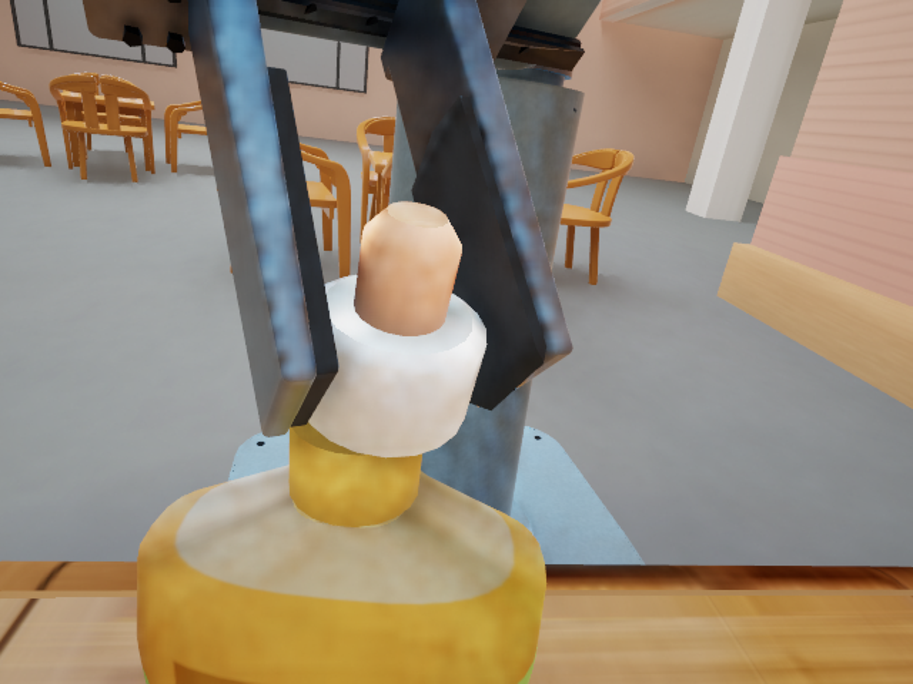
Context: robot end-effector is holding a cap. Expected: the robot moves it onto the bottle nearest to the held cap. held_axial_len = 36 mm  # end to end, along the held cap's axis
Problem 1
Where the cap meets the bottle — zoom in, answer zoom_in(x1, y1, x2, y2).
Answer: zoom_in(190, 140, 620, 570)
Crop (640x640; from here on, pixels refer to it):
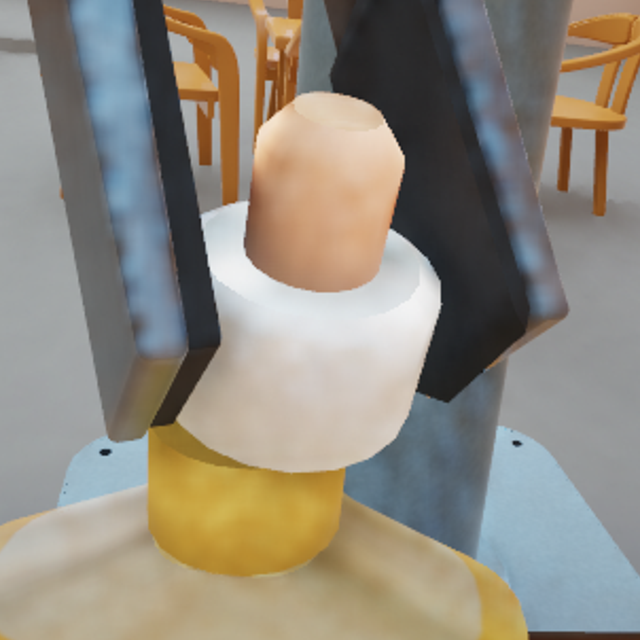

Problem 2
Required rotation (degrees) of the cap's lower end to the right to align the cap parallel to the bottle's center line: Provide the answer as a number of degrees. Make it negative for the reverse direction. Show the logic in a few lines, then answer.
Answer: Lower end at (289, 379)
30 mm back along its center line: (328, 165)
If it were straight, that would be at (308, 143)
The difference has a component of 20.1 px to the right
At about 9.27 px/mm, that's 20.1 / 9.27 = 2.2 mm
Its rear end leans asin(2.2 / 30) = 4° that way, so its lower end points to the left
Answer: 4

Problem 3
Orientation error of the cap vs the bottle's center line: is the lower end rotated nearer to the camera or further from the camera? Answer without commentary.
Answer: Further

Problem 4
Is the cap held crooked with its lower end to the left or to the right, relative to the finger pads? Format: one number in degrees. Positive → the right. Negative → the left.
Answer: 0

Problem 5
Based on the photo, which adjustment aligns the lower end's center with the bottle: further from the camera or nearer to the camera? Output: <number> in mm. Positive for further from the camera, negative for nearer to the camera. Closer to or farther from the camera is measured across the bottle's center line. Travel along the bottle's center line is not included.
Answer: -1.6

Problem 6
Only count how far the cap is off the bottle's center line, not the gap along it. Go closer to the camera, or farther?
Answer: Closer.

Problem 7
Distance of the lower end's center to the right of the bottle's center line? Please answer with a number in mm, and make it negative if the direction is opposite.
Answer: 4.3

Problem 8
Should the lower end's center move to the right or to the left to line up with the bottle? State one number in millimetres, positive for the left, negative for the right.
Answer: 4.3

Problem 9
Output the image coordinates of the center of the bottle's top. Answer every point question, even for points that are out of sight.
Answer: (252, 410)

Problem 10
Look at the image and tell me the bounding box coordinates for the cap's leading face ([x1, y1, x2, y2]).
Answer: [161, 306, 408, 472]

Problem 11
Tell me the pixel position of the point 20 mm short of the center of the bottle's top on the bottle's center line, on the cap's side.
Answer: (261, 261)

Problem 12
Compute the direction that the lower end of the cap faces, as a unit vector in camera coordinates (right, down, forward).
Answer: [-0.21, 0.81, 0.55]

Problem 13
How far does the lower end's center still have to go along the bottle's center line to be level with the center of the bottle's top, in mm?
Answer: 3.8 mm

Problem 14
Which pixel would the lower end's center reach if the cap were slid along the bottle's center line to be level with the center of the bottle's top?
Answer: (286, 406)

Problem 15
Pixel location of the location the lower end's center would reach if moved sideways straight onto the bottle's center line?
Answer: (253, 383)
